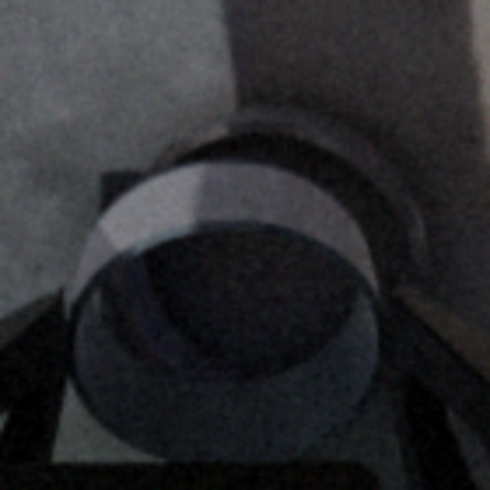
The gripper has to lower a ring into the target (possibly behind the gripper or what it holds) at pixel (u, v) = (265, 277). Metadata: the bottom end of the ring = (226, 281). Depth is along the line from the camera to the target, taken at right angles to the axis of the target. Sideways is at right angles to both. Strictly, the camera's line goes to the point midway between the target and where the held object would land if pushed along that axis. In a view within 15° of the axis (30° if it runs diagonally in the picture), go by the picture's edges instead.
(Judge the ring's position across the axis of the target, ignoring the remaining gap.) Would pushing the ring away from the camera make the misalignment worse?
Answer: No

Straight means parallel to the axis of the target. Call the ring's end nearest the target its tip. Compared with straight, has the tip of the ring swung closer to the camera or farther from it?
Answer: closer

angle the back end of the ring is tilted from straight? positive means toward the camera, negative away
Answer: -11°

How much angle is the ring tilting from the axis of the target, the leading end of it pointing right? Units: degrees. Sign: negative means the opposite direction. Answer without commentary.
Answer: -16

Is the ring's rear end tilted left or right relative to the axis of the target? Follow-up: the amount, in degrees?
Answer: 16 deg right
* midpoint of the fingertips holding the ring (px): (225, 318)
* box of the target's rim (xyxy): [123, 134, 416, 416]
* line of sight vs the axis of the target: 26 deg
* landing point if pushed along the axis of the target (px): (239, 250)
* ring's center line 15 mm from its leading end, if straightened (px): (210, 315)
